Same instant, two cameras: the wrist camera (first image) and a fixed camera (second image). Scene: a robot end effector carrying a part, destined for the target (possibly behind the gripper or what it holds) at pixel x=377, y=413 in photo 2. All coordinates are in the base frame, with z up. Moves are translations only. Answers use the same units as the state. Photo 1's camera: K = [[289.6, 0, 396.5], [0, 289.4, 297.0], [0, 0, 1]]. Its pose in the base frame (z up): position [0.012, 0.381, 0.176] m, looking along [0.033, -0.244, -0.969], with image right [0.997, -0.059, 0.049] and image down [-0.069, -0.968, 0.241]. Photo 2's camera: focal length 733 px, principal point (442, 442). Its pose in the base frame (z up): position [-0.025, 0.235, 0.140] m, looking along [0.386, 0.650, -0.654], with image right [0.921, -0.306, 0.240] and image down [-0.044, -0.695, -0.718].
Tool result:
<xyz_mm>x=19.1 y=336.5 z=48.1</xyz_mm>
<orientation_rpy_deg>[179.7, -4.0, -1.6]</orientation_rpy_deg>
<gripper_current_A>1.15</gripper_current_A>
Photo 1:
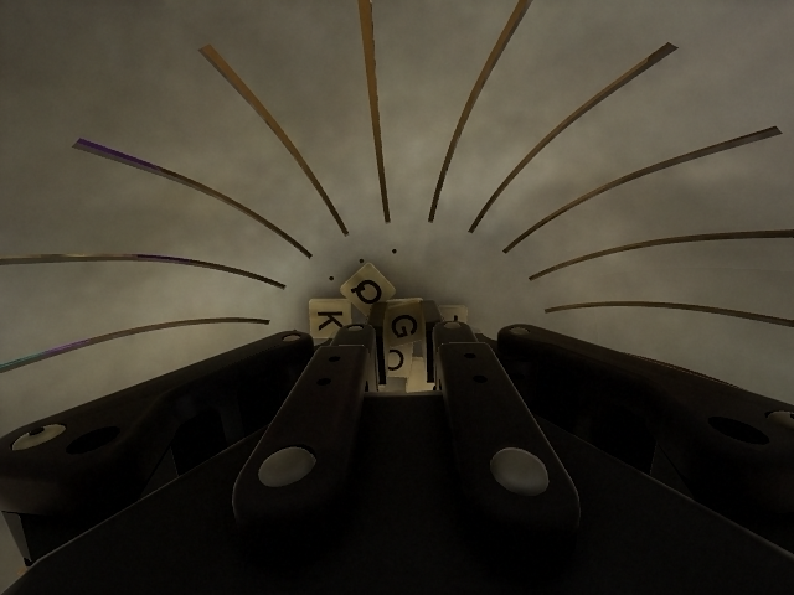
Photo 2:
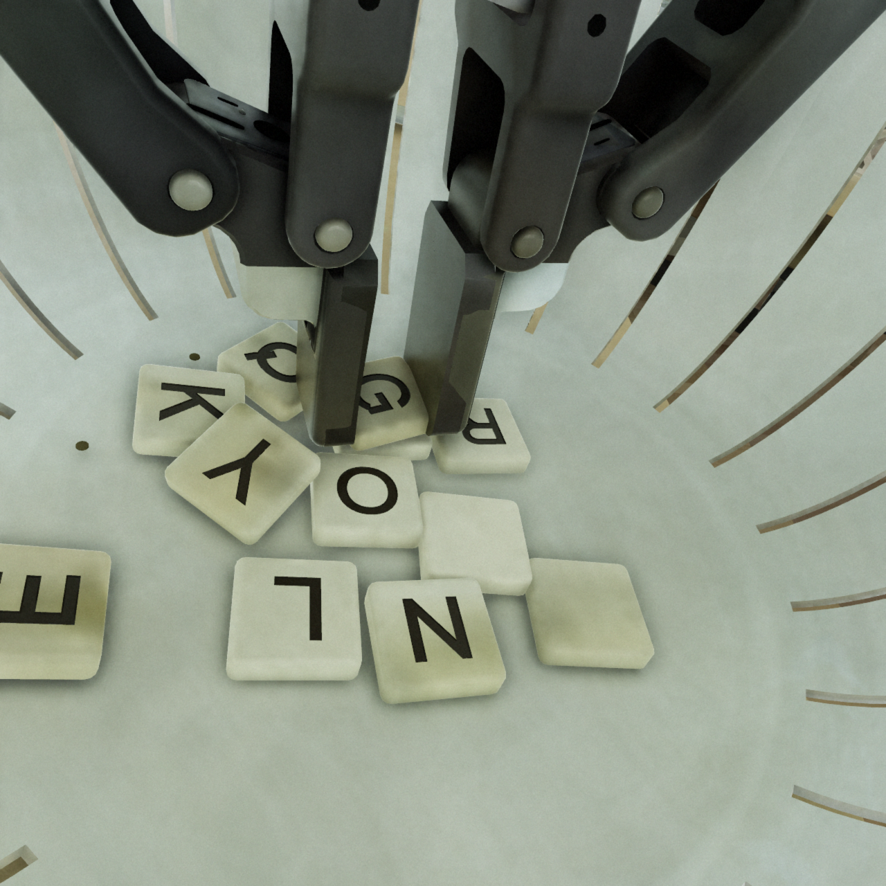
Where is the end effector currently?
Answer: x=19.1 y=336.5 z=48.1

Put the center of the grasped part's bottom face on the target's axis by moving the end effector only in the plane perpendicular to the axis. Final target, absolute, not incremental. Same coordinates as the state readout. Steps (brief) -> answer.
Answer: Now at x=19.1 y=336.5 z=48.1
Move by x=0.4 y=0.4 z=0.0
x: 19.1 + 0.4 = 19.5
y: 336.5 + 0.4 = 336.9
z: 48.1 + 0.0 = 48.1
So: x=19.5 y=336.9 z=48.1
